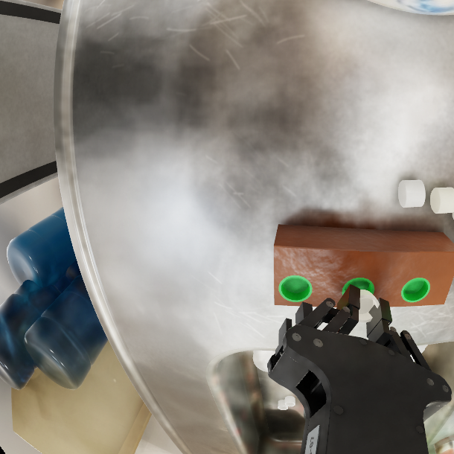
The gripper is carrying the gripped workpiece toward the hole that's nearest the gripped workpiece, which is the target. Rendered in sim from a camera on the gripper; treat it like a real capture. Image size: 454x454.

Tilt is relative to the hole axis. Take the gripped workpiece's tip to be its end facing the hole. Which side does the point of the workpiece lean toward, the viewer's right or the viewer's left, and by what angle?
The viewer's left, 6°
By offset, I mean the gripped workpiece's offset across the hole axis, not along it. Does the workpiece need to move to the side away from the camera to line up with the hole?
No
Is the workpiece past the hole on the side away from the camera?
Yes
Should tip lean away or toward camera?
toward
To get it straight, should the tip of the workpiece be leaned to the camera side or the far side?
Lean it 21° to the camera side.
